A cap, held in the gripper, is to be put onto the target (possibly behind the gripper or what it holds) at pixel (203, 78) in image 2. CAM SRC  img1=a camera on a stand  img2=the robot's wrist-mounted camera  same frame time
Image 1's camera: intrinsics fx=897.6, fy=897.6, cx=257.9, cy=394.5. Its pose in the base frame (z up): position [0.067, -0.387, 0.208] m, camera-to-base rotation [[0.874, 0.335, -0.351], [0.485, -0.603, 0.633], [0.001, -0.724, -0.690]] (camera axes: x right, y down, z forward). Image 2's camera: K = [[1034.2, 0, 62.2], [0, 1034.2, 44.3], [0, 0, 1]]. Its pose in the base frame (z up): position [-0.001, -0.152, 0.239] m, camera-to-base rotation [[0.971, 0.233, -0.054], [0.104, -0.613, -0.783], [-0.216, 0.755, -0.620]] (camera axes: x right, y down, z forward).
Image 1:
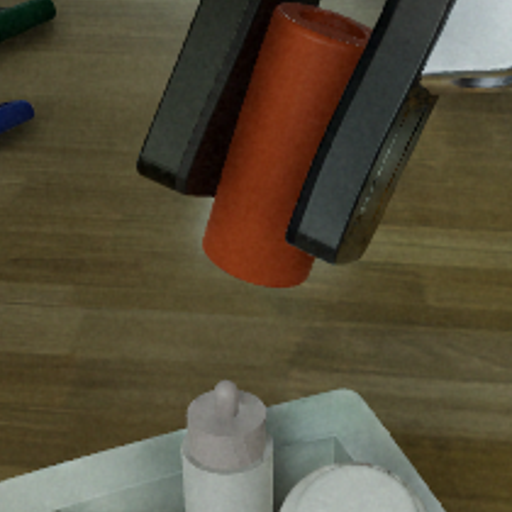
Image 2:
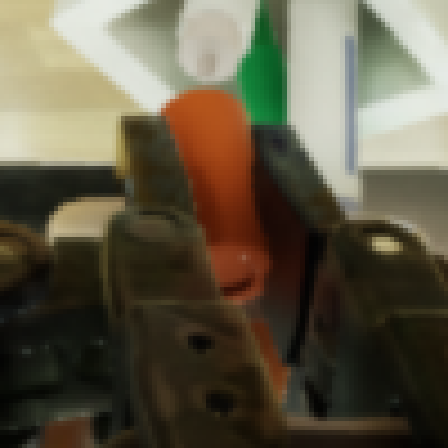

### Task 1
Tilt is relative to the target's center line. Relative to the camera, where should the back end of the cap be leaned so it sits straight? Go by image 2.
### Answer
Away from the camera

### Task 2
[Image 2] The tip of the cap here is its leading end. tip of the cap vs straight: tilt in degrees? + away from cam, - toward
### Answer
+13.1°

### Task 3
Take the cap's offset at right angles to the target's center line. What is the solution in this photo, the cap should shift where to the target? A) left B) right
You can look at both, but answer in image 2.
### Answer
A

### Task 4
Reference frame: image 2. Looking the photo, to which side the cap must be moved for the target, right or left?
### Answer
Left

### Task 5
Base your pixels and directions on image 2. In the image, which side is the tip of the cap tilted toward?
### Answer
Left

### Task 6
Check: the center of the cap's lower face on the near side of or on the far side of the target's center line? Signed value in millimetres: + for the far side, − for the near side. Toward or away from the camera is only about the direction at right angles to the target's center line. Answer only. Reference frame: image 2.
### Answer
-9
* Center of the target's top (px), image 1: (225, 384)
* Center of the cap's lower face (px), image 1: (255, 258)
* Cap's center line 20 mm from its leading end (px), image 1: (299, 124)
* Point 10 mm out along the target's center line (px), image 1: (224, 332)
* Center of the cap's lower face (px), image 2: (201, 122)
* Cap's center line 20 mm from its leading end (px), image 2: (216, 209)
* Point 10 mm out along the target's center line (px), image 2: (196, 121)
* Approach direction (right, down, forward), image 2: [0.22, -0.75, 0.62]
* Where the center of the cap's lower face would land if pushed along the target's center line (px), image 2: (214, 48)
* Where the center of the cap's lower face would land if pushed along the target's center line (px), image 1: (255, 348)
